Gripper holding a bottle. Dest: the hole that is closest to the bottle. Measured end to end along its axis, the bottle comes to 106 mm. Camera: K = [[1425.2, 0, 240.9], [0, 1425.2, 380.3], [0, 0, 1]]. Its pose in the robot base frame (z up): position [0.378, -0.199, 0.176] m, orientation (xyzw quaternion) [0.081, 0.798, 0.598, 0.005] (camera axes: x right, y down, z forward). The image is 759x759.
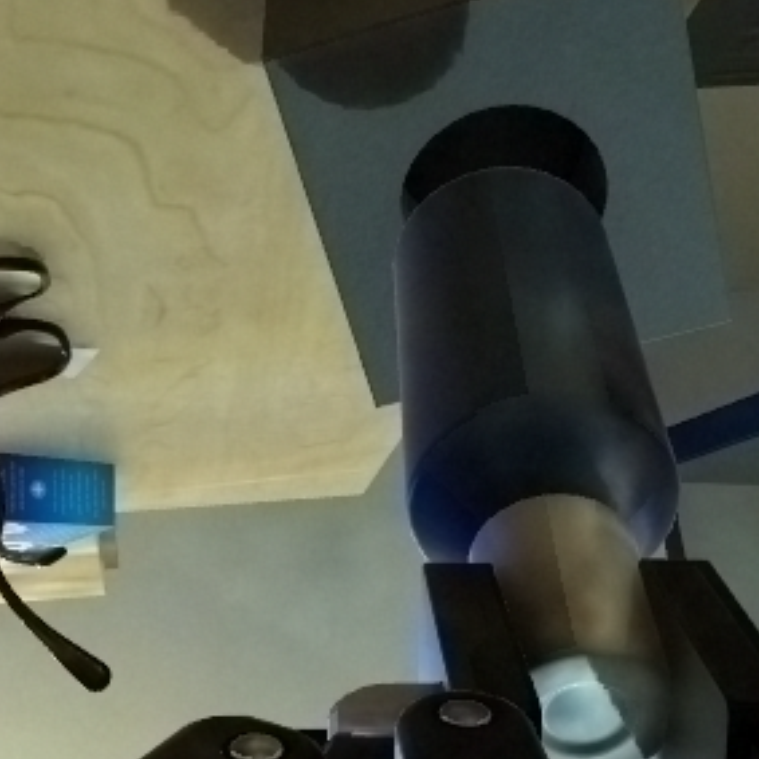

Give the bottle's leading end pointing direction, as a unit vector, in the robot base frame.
[-0.03, 0.65, -0.76]
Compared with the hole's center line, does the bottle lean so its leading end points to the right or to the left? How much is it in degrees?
Right, 1 deg
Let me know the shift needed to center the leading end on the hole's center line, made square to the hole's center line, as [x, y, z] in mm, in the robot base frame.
[-4.2, 3.9, 3.5]
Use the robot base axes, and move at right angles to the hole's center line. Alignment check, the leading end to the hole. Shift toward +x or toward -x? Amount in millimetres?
-x, 4.2 mm
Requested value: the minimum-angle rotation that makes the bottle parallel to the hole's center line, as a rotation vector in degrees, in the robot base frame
[1, 0, 0]
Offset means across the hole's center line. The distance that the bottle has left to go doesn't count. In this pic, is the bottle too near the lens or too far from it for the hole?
Too near
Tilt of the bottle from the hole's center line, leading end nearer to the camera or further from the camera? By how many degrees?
Nearer, 1 deg
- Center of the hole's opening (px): (503, 199)
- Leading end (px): (498, 255)
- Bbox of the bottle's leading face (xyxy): [395, 163, 602, 340]
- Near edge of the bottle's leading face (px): (474, 165)
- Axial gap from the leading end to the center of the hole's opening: 31.4 mm
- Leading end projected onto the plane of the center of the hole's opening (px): (479, 177)
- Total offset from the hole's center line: 6.7 mm
